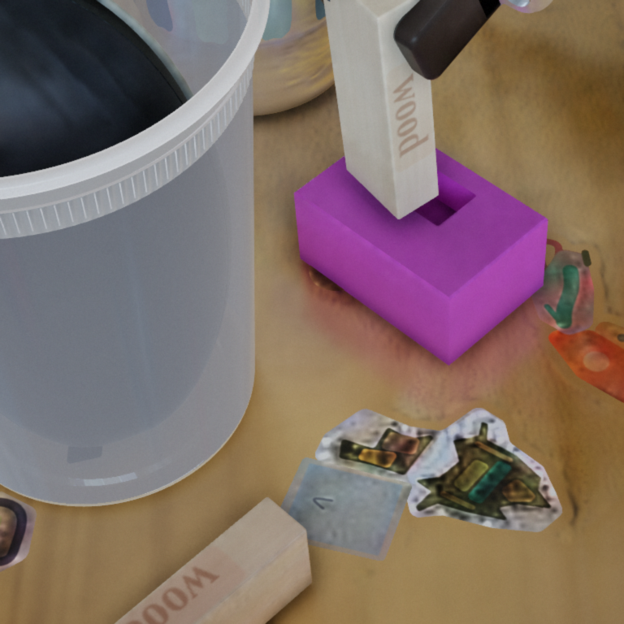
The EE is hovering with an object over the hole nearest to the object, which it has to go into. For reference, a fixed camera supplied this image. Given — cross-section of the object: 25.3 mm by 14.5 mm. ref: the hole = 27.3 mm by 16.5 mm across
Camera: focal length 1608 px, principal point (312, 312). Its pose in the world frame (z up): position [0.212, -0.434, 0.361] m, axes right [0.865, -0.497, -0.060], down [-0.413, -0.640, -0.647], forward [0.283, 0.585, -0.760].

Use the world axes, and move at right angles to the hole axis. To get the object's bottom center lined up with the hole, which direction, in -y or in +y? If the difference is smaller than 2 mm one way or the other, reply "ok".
ok
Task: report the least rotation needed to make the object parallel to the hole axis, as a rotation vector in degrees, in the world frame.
[-1, 4, 0]
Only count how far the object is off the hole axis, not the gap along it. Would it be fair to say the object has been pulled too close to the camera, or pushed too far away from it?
pulled
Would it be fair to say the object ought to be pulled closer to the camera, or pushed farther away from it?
pushed
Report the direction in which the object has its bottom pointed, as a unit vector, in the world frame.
[0.07, 0.02, -1.00]
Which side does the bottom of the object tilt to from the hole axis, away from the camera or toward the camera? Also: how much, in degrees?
away, 3°
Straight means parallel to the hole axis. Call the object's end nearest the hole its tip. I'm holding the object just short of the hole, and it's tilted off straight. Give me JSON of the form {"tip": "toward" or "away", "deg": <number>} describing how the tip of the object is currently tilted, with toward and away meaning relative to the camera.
{"tip": "away", "deg": 3}
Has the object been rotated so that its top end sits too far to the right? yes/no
no
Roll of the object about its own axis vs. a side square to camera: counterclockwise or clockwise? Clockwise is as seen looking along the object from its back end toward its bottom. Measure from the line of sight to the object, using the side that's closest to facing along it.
counterclockwise
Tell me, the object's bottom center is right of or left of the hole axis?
left
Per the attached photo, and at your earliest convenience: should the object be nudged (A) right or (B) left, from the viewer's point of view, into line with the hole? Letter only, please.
A
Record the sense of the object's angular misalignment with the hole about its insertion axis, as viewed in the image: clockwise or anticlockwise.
clockwise
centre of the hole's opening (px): (422, 188)
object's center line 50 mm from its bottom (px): (378, 54)
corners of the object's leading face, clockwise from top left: (345, 169), (386, 145), (439, 195), (398, 221)
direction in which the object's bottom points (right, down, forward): [0.11, 0.60, 0.79]
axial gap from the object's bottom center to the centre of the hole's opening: 6.9 mm
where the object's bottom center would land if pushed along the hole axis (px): (392, 199)
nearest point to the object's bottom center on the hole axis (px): (422, 171)
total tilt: 4°
